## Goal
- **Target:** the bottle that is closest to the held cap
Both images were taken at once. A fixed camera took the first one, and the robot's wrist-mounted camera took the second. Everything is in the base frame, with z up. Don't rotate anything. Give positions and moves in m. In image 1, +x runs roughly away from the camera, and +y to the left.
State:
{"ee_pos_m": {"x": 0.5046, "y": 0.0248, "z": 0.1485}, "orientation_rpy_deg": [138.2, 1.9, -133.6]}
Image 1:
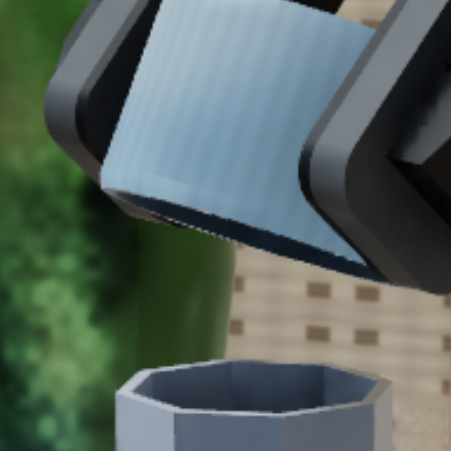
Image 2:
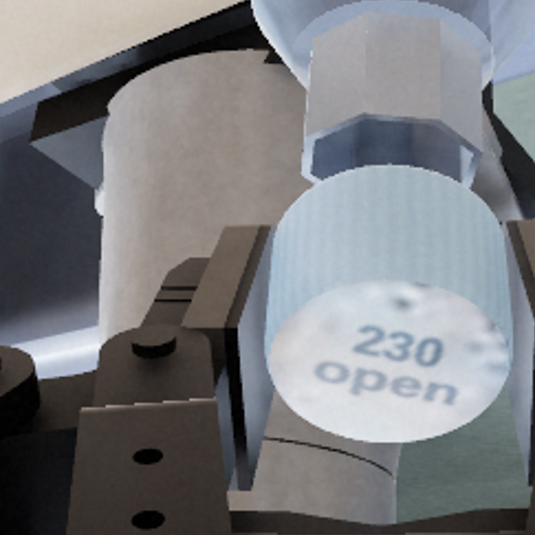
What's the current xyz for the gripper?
{"x": 0.5046, "y": 0.0248, "z": 0.1485}
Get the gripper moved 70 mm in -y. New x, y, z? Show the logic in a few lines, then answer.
Now at {"x": 0.5046, "y": 0.0248, "z": 0.1485}
Move by {"x": 0.0000, "y": -0.0700, "z": 0.0000}
x: 0.5046 + 0.0000 = 0.5046
y: 0.0248 - 0.0700 = -0.0452
z: 0.1485 + 0.0000 = 0.1485
So: {"x": 0.5046, "y": -0.0452, "z": 0.1485}
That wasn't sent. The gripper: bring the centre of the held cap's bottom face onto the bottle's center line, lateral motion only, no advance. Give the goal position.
{"x": 0.5048, "y": 0.0250, "z": 0.1485}
